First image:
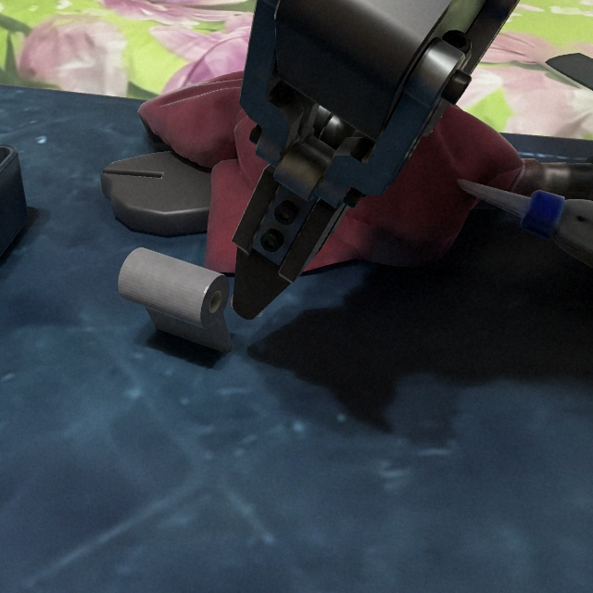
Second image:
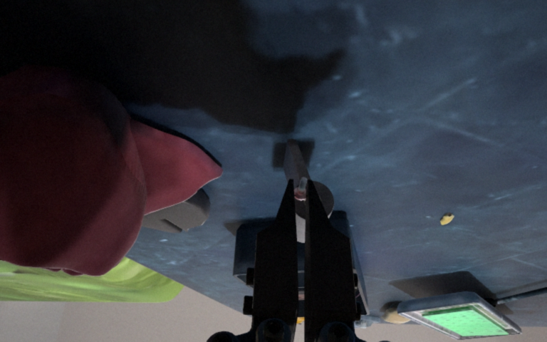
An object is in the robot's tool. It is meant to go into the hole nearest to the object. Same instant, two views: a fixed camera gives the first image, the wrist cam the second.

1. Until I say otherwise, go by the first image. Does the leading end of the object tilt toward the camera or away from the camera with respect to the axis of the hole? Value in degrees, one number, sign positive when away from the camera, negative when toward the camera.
-7
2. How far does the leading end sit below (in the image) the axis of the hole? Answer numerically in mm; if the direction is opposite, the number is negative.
-3.4
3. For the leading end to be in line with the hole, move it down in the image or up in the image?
down
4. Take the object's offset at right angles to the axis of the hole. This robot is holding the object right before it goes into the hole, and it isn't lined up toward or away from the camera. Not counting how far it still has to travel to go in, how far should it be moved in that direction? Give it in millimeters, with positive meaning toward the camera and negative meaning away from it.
+4.1 mm
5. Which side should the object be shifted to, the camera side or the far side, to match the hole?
The camera side, 4.1 mm.
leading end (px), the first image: (232, 296)
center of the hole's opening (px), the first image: (215, 302)
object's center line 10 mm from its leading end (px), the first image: (259, 312)
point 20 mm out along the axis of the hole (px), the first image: (273, 322)
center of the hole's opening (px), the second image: (312, 200)
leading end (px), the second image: (299, 196)
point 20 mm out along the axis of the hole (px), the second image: (319, 180)
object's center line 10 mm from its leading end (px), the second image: (303, 180)
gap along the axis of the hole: 3.0 mm
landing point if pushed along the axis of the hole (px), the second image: (299, 198)
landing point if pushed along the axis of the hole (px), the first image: (224, 293)
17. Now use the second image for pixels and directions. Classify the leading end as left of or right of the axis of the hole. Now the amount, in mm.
5.2 mm left
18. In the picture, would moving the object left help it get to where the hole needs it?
No
